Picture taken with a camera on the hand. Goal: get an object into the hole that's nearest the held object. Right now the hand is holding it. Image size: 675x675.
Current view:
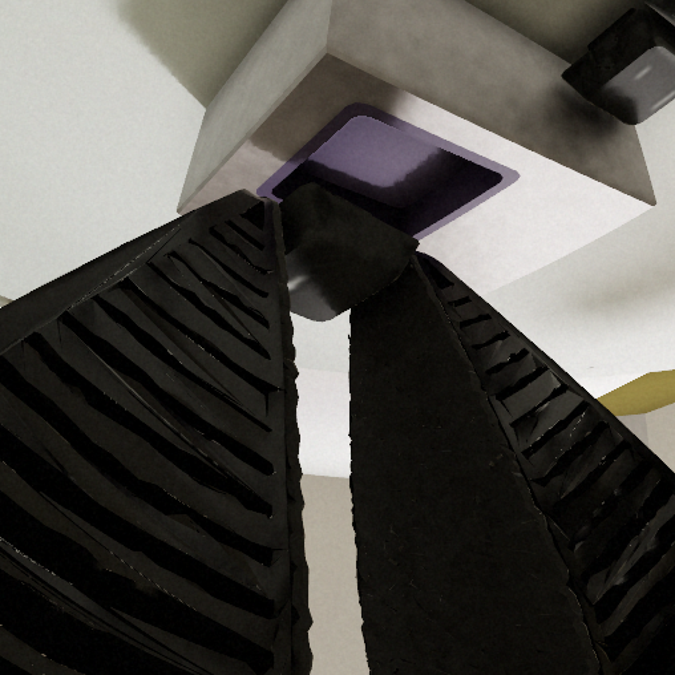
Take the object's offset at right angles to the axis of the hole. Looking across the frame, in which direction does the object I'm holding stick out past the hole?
To the left.
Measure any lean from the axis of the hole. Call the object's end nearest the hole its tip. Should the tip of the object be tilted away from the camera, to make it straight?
No
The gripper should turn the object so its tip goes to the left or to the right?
So the tip goes to the right.
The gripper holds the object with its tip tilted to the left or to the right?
The tip is tilted to the left.
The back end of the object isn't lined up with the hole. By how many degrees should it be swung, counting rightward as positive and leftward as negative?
-7°
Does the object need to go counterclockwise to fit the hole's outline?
Yes
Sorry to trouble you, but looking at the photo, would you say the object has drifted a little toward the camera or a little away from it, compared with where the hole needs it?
toward
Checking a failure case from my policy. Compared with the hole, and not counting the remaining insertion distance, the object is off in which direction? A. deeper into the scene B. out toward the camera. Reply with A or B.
B
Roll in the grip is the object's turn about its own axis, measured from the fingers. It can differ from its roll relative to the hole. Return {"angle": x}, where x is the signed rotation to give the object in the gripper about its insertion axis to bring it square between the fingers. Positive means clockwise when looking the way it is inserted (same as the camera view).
{"angle": -10}
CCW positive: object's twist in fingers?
-10°
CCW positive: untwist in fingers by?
+10°
